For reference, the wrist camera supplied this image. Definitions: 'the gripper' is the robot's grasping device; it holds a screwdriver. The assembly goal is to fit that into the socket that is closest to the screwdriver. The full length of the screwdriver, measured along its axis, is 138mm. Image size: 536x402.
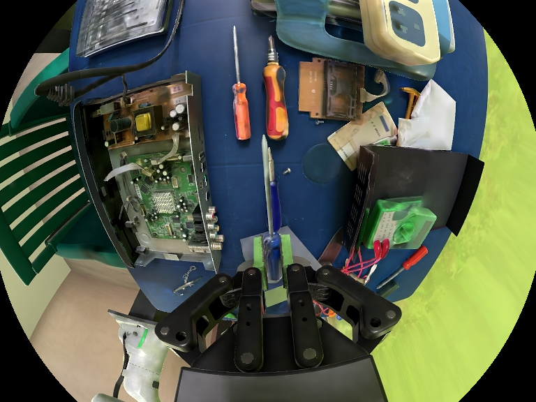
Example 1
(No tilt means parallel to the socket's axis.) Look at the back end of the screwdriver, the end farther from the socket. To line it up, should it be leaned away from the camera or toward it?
Away
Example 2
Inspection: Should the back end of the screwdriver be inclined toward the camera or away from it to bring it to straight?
The back end should be inclined 8° away from the camera.
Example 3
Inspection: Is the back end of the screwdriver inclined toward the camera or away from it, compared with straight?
The back end is inclined 8° toward the camera.
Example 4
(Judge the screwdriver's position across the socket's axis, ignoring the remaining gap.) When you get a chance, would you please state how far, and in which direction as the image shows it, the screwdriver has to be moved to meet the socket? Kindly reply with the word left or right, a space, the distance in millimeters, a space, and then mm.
left 2.0 mm
